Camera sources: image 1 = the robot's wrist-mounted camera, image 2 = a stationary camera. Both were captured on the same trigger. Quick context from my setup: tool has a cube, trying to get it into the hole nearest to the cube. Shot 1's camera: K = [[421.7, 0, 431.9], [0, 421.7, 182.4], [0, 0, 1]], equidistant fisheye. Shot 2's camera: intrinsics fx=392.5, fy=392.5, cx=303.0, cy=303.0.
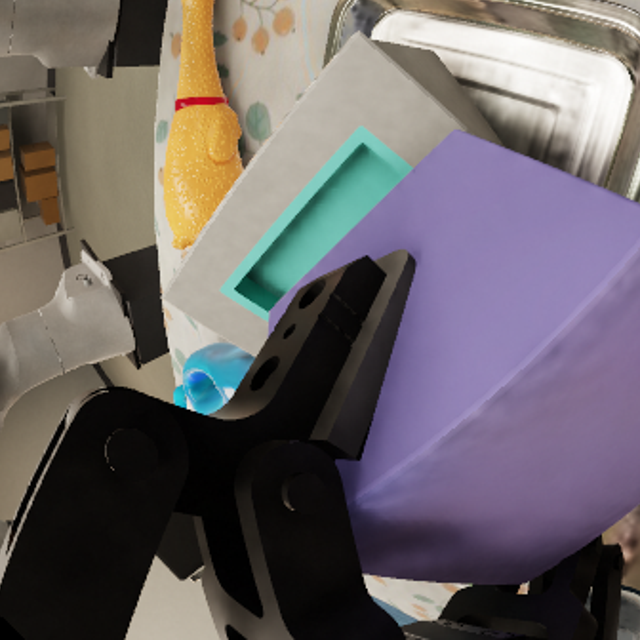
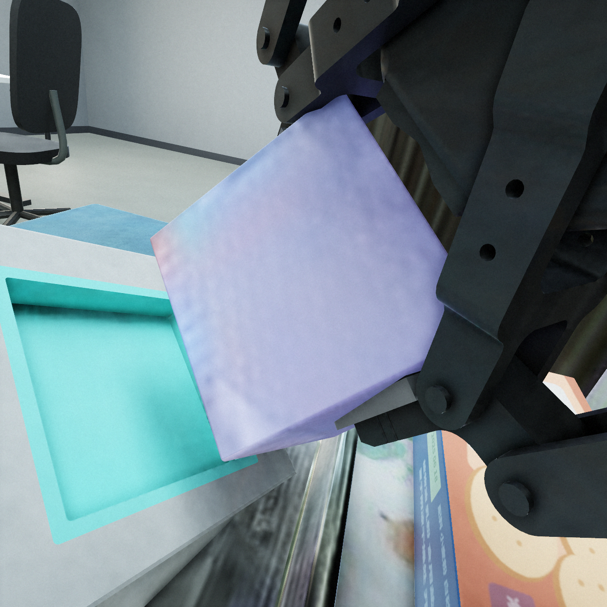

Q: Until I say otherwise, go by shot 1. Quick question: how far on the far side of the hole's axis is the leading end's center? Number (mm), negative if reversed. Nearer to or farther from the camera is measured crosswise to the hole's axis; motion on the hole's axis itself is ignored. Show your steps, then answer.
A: Shot 1: leading end at [446, 295], hole at [372, 277]
Shot 2: leading end at [252, 350], hole at [145, 379]
Let g be the gap along the axis, d the offset away from shot 1's camera, and s the offset to the right in shot 1
s ≈ 19.9 mm
In shot 1 it looks 9.8 mm out along the axis: 0.51 g + 0.85 d - 0.11 s = 9.8
In shot 2 it looks 32.5 mm out along the axis: 0.7 g - 0.59 d + 0.4 s = 32.5
Solving: g = 31.2 mm, d = -4.6 mm
Final answer: -4.6
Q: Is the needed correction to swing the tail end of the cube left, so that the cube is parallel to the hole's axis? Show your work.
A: Leading end at [446, 295]
50 mm back along its center line: [529, 415]
If it were straight, that would be at [513, 426]
The difference has a component of 18.2 px right
At about 5.14 px/mm, that's 18.2 / 5.14 = 3.5 mm
Its tail end leans asin(3.5 / 50) = 4° that way, so its leading end points left
Final answer: yes
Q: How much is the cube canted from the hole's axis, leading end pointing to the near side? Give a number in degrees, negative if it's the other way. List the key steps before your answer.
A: Leading end at [446, 295]
50 mm back along its center line: [529, 415]
If it were straight, that would be at [513, 426]
The difference has a component of 3.6 px to the near side
At about 2.81 px/mm, that's 3.6 / 2.81 = 1.3 mm
Its tail end leans asin(1.3 / 50) = 1° that way, so its leading end points to the far side
Final answer: -1
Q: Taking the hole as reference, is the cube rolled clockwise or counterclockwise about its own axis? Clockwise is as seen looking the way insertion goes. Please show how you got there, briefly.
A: Across its leading end, its midline runs from [366, 373] to [529, 207]
Matched to the hole, that would run from [372, 376] to [524, 202]
So it's rolled about 4° clockwise
Final answer: clockwise
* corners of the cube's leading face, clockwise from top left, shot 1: [447, 118], [586, 273], [443, 415], [267, 310]
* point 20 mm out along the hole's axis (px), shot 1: [379, 308]
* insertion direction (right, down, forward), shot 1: [-0.24, -0.30, 0.93]
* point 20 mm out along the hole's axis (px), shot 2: [184, 351]
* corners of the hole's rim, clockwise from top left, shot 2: [4, 277], [184, 296], [248, 453], [71, 536]
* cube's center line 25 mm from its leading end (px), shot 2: [311, 315]
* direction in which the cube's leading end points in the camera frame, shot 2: [-0.81, 0.50, 0.31]
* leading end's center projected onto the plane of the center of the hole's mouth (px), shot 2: [193, 390]
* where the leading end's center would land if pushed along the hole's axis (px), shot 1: [422, 248]
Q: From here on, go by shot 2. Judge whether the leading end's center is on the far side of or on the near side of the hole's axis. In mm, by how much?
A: 15.8 mm to the far side
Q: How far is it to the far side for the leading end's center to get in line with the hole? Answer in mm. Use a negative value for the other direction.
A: -15.8
